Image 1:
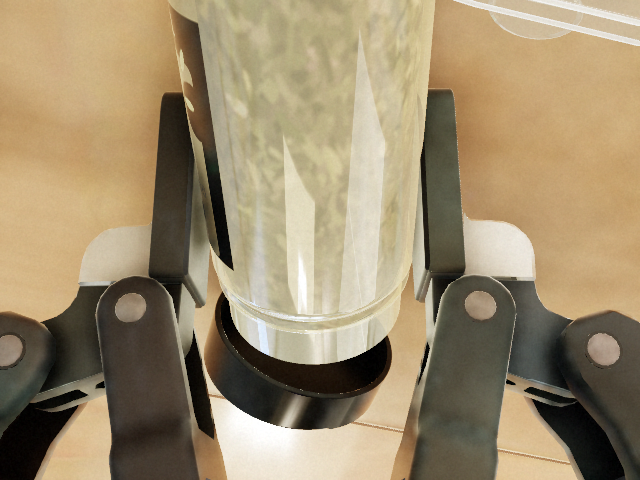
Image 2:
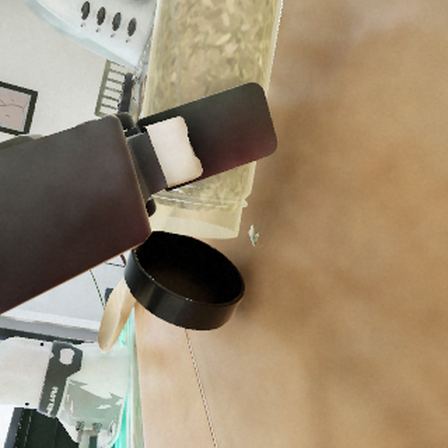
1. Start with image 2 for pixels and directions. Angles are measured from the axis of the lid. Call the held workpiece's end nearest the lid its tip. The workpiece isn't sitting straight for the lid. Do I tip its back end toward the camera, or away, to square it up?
Toward
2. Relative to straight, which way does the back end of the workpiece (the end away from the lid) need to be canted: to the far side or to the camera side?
Camera side
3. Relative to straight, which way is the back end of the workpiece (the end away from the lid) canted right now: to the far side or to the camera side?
Far side
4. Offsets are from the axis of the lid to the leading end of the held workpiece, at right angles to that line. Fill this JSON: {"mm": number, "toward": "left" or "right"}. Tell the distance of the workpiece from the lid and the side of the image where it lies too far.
{"mm": 7, "toward": "left"}
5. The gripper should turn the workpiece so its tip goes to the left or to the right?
So the tip goes to the left.
